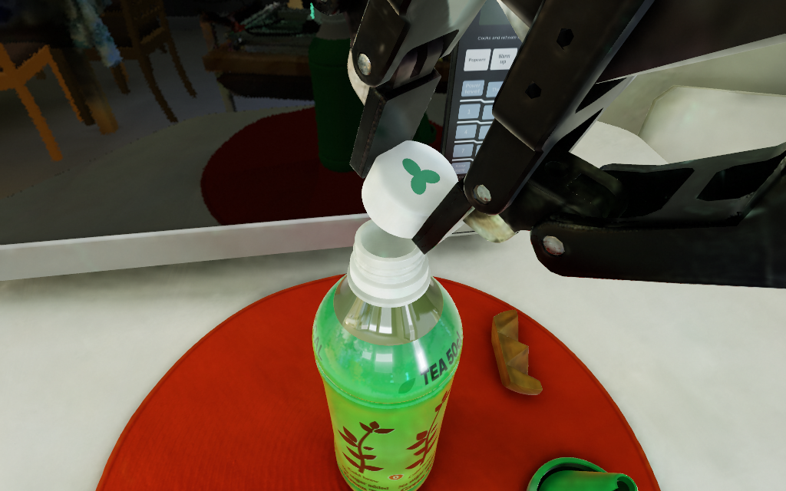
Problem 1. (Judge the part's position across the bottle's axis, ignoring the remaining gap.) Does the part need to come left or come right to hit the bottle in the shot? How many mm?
Left, 3.9 mm
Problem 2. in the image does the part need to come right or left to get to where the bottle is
left
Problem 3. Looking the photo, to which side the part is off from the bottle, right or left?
Right
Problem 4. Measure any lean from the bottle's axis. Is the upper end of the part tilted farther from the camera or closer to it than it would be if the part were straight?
closer
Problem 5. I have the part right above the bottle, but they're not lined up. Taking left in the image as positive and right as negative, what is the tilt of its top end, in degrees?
-19°
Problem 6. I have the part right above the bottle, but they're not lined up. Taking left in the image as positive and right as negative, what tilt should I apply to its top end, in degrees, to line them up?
19°
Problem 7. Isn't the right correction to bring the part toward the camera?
Yes
